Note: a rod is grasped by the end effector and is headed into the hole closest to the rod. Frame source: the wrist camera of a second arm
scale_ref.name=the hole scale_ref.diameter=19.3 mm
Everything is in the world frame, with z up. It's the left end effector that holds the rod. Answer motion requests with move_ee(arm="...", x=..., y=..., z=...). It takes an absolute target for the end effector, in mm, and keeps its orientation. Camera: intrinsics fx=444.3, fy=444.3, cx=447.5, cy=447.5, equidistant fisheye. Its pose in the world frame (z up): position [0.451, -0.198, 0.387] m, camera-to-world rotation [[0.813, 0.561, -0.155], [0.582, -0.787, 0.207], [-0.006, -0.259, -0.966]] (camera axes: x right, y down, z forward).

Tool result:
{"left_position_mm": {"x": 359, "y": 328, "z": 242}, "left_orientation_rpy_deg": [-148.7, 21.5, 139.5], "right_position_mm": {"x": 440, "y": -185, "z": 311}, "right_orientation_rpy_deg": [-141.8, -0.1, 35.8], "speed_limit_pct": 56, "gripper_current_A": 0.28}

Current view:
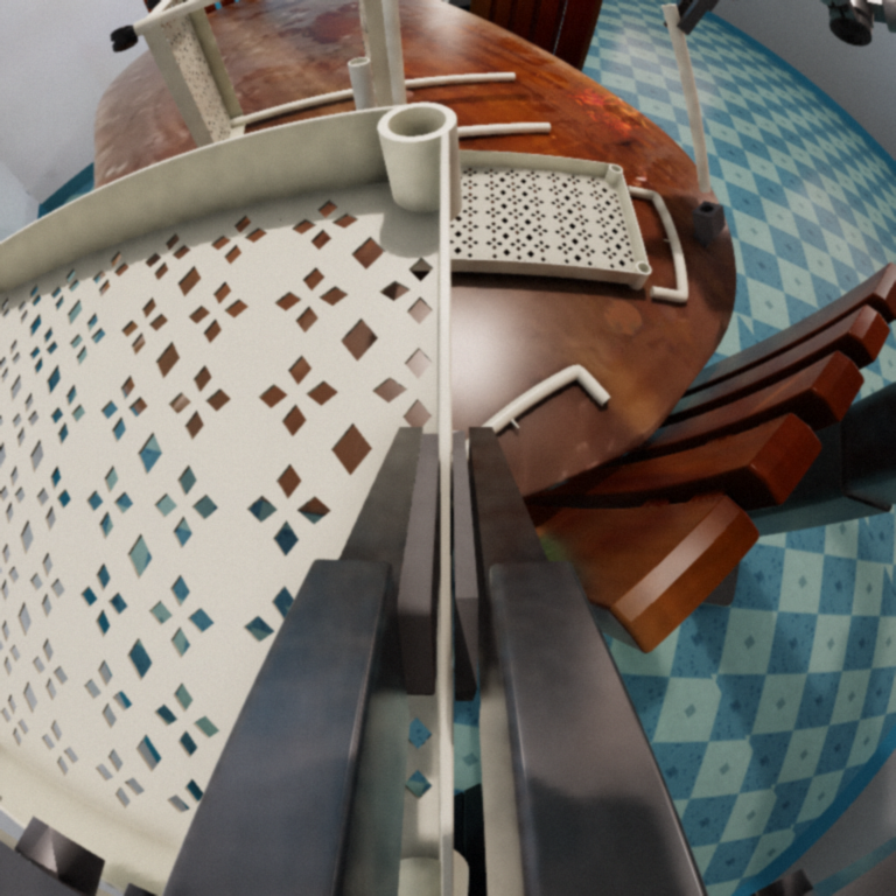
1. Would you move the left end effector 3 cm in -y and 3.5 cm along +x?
move_ee(arm="left", x=394, y=298, z=242)
